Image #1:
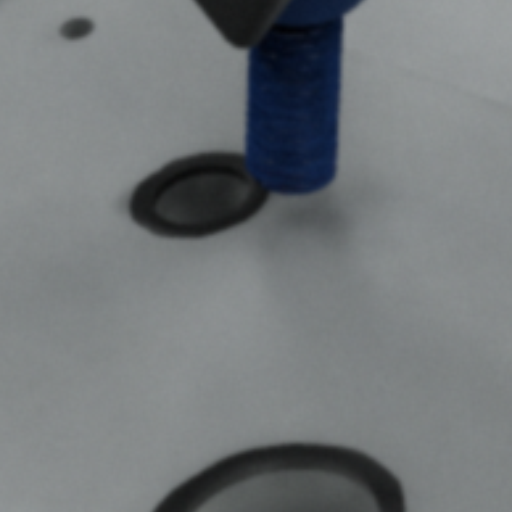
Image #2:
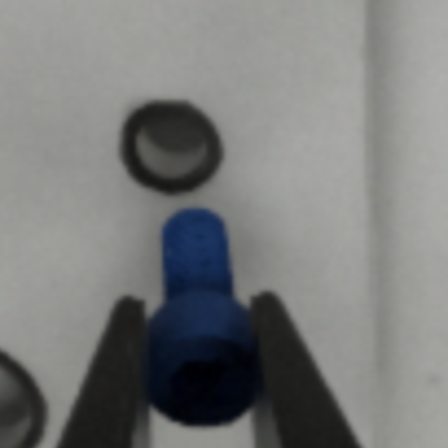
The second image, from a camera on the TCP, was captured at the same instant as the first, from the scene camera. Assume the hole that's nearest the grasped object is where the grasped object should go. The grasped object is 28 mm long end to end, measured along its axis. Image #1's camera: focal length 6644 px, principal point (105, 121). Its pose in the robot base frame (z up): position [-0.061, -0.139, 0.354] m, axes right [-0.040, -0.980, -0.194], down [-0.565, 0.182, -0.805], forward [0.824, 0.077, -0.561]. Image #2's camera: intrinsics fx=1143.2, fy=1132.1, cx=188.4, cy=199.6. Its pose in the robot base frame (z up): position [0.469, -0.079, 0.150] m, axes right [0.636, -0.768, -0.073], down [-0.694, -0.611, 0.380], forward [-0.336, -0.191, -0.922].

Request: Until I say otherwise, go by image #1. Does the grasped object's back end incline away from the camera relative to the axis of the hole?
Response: No
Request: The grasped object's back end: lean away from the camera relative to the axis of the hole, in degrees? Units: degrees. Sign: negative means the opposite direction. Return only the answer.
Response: -4
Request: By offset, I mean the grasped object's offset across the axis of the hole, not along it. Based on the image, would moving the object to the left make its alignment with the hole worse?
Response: No
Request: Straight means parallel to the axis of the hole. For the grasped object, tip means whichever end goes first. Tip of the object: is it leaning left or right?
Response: Left.
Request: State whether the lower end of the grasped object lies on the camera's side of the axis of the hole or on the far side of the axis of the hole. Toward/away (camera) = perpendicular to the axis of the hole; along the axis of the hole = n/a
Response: Camera's side
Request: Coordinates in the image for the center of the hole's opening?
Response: (201, 194)
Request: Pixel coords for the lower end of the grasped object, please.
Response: (291, 167)
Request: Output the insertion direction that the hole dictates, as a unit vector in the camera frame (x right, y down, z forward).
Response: [0.19, 0.80, 0.56]
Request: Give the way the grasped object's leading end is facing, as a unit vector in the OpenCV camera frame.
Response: [0.03, 0.79, 0.62]
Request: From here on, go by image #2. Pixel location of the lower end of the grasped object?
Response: (194, 232)
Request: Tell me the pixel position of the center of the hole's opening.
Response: (170, 148)
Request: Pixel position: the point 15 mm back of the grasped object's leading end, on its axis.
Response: (196, 303)
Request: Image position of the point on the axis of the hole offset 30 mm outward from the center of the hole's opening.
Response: (144, 246)
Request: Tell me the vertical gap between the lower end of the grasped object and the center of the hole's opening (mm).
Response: 5
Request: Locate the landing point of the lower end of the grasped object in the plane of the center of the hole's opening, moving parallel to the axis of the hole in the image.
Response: (196, 217)
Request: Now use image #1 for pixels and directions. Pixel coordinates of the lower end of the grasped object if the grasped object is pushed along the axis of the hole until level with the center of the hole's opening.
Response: (300, 210)
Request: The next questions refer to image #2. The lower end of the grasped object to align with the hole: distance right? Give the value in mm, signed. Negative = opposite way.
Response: -5
